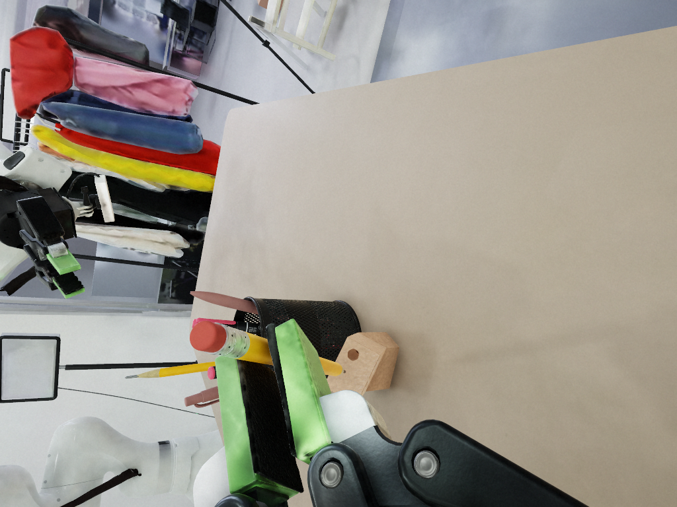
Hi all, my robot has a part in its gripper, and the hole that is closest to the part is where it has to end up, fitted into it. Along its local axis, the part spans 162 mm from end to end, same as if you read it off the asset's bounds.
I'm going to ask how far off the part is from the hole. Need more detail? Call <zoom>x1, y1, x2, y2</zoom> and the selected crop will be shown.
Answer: <zoom>310, 300, 410, 400</zoom>
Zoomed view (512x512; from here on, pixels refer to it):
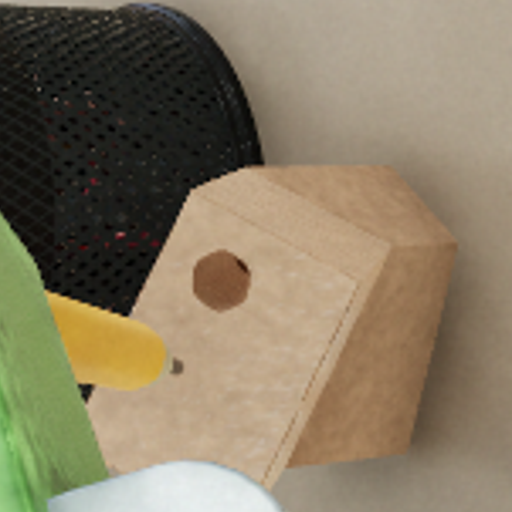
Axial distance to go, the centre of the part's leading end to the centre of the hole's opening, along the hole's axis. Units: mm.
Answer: Can't tell exactly from nearly end-on: about 17 to 44 mm. A look from the side would settle it.
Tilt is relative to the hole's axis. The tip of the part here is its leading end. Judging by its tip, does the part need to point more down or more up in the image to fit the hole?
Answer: up
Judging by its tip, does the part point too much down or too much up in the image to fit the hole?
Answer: down
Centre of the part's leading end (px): (178, 367)
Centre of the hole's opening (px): (221, 280)
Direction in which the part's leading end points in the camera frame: [0.21, 0.35, 0.91]
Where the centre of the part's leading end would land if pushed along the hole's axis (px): (209, 340)
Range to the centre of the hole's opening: 25.9 cm
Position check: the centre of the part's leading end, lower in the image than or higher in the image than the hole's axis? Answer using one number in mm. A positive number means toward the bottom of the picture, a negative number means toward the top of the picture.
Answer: +7.9
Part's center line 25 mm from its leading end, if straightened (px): (131, 407)
